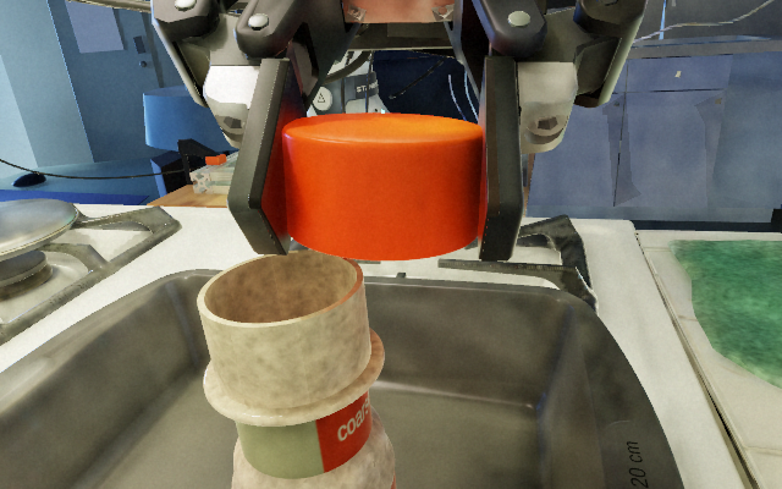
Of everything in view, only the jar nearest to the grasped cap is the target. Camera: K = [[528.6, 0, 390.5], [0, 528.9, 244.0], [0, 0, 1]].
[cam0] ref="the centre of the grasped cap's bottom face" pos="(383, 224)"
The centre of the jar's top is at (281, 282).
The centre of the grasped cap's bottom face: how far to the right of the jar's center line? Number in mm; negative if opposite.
+25
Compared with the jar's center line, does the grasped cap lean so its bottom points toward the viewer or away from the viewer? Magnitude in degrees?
Toward, 1 degree
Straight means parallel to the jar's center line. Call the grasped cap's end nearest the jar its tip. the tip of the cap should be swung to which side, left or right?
right
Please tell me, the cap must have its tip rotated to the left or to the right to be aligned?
To the right.
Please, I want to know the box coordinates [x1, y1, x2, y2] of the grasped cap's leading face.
[286, 198, 478, 261]
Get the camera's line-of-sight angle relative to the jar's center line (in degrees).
65 degrees
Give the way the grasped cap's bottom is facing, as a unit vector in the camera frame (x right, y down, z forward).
[-0.02, 0.93, 0.36]
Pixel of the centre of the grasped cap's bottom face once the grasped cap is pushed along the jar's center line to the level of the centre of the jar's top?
(386, 273)
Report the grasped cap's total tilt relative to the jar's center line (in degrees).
5 degrees
